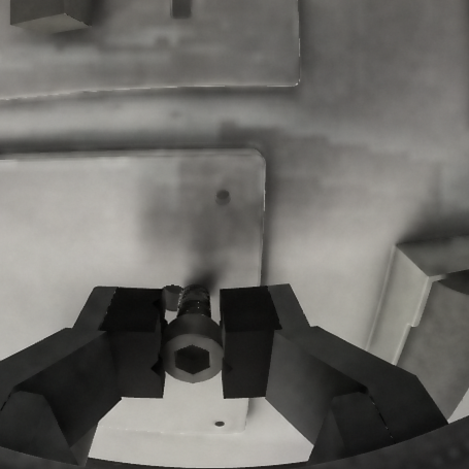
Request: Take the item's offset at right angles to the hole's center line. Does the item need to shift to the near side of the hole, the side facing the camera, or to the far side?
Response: far
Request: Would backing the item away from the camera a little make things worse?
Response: No
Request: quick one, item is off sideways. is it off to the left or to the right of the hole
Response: to the right
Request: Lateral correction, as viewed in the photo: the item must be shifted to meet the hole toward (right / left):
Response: Left
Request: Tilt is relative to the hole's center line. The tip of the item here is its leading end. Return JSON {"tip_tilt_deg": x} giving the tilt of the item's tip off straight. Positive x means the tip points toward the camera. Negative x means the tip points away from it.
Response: {"tip_tilt_deg": -8}
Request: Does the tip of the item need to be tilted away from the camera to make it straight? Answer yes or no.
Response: no
